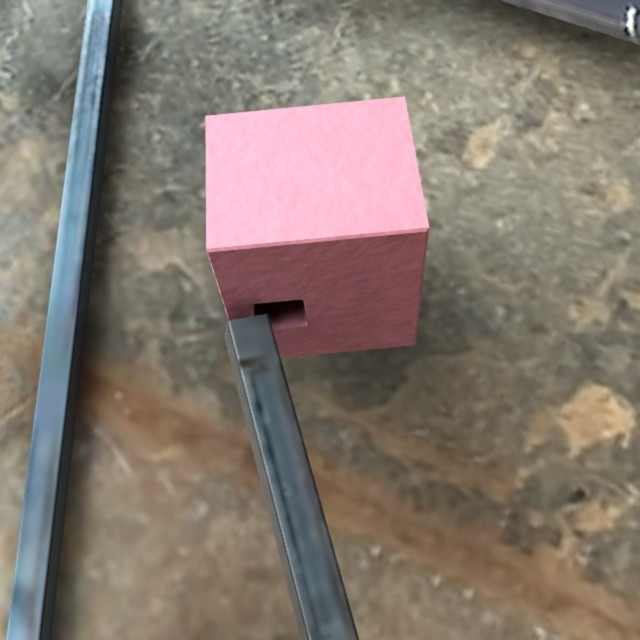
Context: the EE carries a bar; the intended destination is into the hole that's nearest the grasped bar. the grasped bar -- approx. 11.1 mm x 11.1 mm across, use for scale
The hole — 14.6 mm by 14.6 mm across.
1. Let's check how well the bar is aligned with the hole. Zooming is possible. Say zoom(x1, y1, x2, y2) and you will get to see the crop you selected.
zoom(150, 210, 380, 440)
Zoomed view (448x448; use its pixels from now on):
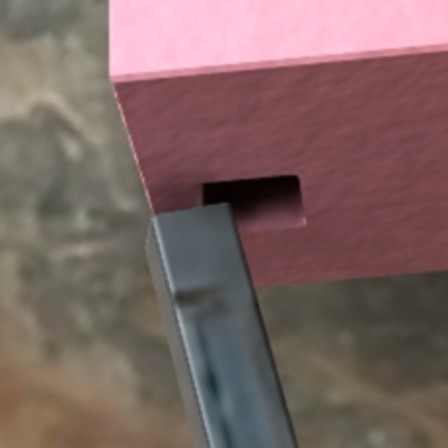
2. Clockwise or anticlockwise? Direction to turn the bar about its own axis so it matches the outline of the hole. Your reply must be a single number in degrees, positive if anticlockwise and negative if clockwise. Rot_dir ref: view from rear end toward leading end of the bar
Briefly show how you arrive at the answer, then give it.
Across its leading end, its midline runs from (146, 231) to (225, 217)
Matched to the hole, that would run from (147, 235) to (225, 213)
So it's rolled about 13° clockwise
Answer: 13
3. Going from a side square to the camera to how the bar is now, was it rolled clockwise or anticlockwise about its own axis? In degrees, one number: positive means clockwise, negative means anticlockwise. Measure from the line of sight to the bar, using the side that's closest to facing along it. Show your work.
Across its leading end, its midline runs from (146, 231) to (225, 217)
Square to the camera, that would run from (147, 234) to (226, 214)
So it's rolled about 12° clockwise
Answer: 12
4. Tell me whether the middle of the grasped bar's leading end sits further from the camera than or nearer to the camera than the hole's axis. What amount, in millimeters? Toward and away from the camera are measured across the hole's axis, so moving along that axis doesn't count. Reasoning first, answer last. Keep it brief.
Leading end at (186, 224), hole at (250, 206)
Gap along the axis ≈ 4.1 mm
Pushed straight in, it lands at (185, 198)
Its miss has a component of 10.7 px nearer to the camera
Scale that way ≈ 3.68 px/mm
Offset = 10.7 / 3.68 = 2.9 mm
Answer: 2.9 mm nearer
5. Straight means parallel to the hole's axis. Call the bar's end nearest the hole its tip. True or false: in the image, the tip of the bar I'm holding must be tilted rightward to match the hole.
True
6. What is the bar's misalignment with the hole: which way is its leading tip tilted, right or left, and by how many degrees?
Left, 12 degrees
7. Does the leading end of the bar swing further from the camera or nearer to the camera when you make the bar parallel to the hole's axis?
further
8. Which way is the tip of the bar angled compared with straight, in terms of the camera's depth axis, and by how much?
Toward the camera, 6°
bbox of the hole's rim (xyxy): [191, 173, 305, 236]
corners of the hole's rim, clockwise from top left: (191, 184), (298, 173), (305, 226), (204, 236)
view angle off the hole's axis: 60°
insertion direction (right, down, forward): [-0.08, -0.86, 0.50]
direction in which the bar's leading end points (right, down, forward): [-0.27, -0.89, 0.38]
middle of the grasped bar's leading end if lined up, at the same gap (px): (251, 231)
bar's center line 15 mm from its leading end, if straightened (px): (190, 323)
